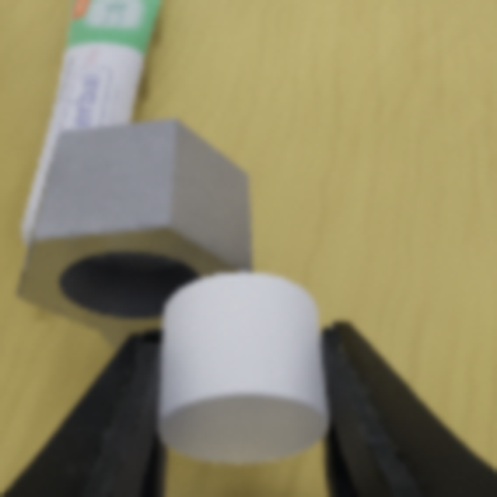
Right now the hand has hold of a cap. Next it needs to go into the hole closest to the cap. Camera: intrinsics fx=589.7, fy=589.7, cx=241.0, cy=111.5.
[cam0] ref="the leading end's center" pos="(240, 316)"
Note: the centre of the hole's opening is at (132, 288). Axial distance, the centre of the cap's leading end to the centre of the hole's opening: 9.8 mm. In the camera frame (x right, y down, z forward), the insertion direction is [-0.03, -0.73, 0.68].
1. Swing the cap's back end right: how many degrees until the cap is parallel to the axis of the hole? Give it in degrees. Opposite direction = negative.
1.0
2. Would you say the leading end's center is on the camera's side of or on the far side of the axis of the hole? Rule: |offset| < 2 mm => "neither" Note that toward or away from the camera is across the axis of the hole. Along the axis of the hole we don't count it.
Camera's side
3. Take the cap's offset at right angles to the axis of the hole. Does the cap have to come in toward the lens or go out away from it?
out
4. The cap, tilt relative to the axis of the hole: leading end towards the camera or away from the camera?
Away
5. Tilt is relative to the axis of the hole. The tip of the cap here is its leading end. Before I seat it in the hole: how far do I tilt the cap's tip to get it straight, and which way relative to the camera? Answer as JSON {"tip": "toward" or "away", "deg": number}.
{"tip": "toward", "deg": 6.6}
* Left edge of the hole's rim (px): (59, 287)
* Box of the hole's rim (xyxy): [59, 251, 204, 318]
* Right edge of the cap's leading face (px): (316, 317)
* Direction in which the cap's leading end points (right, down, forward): [-0.02, -0.65, 0.76]
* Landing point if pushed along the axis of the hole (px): (238, 262)
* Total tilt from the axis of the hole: 6.7 degrees
